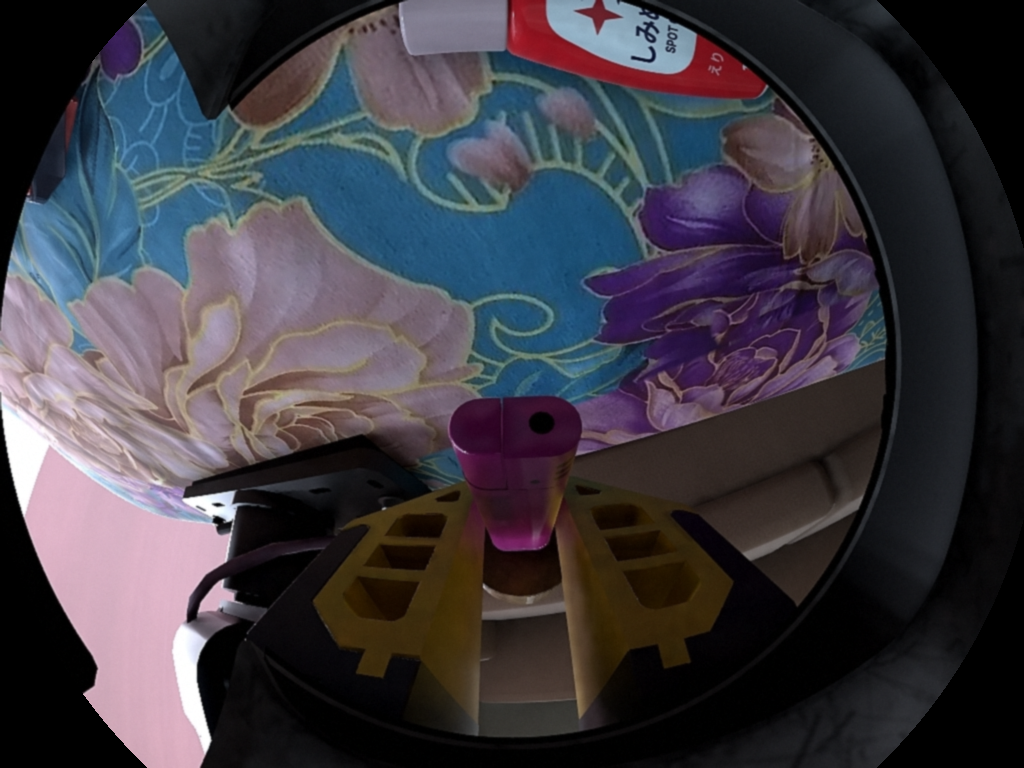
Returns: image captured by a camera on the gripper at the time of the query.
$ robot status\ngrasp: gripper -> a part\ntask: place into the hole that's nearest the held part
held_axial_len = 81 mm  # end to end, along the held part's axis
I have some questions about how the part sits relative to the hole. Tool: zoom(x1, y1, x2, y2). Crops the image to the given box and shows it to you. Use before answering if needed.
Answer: zoom(450, 400, 610, 560)
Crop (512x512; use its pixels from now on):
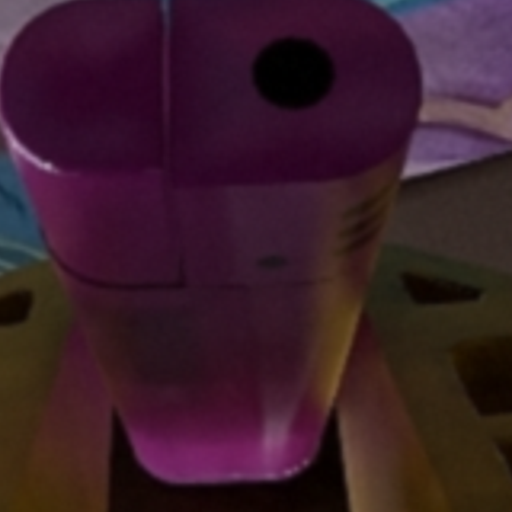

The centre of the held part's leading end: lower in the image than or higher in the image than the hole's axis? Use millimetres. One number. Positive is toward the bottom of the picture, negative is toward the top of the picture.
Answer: +0.4

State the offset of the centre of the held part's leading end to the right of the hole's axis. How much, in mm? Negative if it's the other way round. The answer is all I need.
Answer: 0.0

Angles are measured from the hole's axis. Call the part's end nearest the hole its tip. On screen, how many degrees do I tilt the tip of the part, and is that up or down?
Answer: 3°, down

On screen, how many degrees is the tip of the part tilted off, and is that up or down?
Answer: 3°, up

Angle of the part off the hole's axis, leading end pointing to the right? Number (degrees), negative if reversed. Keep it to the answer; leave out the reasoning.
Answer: 0
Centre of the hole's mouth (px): (227, 441)
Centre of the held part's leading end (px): (226, 437)
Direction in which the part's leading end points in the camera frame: [0.03, 0.58, 0.81]

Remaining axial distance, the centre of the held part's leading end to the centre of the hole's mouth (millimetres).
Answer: Can't tell exactly from nearly end-on: about 0 to 11 mm. A look from the side would settle it.
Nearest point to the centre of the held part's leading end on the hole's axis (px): (227, 434)
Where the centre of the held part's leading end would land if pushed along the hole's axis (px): (227, 444)
